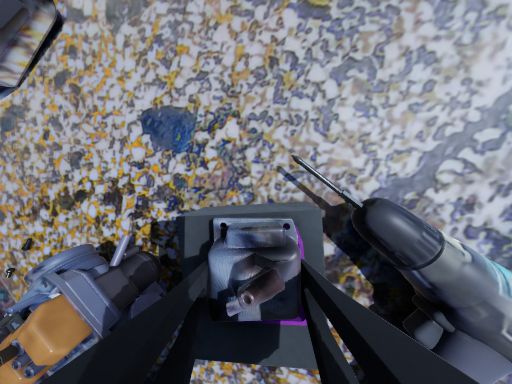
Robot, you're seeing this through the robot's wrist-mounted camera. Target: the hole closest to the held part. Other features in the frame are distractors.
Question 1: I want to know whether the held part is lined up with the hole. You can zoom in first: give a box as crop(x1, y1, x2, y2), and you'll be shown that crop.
crop(150, 90, 370, 310)
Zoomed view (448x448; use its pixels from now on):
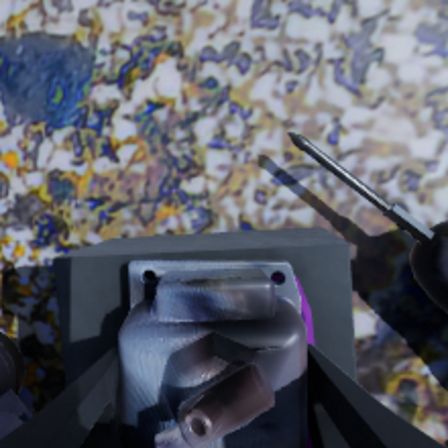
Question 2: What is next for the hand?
Tilt the held part's rear end 8° to the left and 2° further from the camera, pivoting on its leading end. Twist it 5° anticlockwise, as seen from its rear end. Move the held part 6 mm to the right and 10 mm further from the camera. Then push it straight in.
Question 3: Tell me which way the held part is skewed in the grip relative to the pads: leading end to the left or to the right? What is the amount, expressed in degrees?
0°
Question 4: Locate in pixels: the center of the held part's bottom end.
[215, 355]
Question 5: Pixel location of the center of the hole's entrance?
[228, 378]
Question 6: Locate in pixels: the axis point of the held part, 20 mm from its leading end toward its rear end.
[216, 391]
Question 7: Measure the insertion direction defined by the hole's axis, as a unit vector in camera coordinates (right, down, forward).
[0.14, -0.06, 0.99]
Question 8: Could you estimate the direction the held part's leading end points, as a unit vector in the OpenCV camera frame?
[-0.01, -0.05, 1.00]
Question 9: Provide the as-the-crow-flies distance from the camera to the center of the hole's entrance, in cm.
13.1 cm
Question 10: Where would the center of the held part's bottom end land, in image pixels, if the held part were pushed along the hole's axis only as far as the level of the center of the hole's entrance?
[217, 347]
